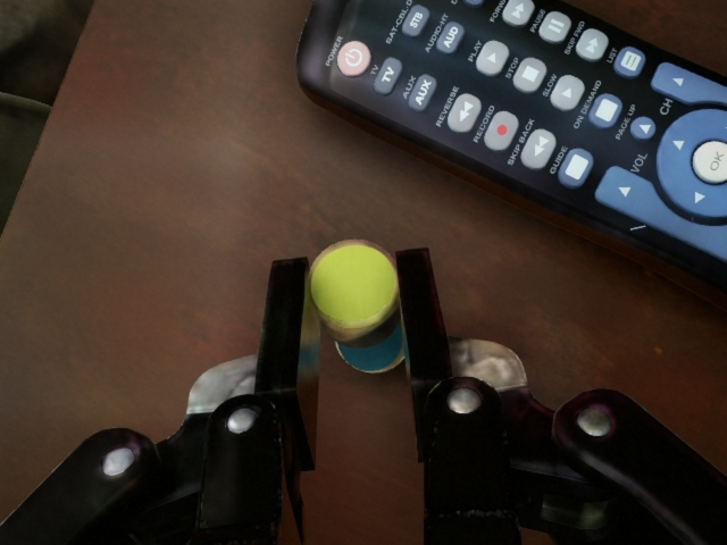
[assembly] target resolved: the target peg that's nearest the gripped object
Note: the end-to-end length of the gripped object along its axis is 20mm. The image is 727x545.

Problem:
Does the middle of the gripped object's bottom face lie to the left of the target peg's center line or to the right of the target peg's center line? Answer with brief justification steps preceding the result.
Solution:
Leading end at (360, 308), target peg at (372, 332)
Gap along the axis ≈ 10.7 mm
Pushed straight on, it lands at (362, 312)
Its miss has a component of 10.3 px left
Scale that way ≈ 4.29 px/mm
Offset = 10.3 / 4.29 = 2.4 mm
Answer: Left
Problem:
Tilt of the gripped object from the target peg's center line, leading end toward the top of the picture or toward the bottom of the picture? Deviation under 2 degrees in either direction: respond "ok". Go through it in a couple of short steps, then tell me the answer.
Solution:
Leading end at (360, 308)
10 mm back along its center line: (356, 295)
If it were straight, that would be at (357, 303)
The difference has a component of 8.3 px toward the top of the picture
At about 4.81 px/mm, that's 8.3 / 4.81 = 1.7 mm
Its top leans asin(1.7 / 10) = 10° that way, so its leading end points toward the bottom of the picture
Answer: Down
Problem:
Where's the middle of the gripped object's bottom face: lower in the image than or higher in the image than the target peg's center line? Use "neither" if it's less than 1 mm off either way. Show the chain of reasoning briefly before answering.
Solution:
Leading end at (360, 308), target peg at (372, 332)
Gap along the axis ≈ 10.7 mm
Pushed straight on, it lands at (362, 312)
Its miss has a component of 20.3 px toward the top of the picture
Scale that way ≈ 4.29 px/mm
Offset = 20.3 / 4.29 = 4.7 mm
Answer: Higher
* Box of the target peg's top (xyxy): [333, 294, 411, 372]
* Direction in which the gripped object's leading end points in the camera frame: [0.06, 0.31, 0.95]
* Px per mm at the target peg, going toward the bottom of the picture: 4.3
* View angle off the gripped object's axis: 16 degrees
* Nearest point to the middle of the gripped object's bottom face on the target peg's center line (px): (371, 329)
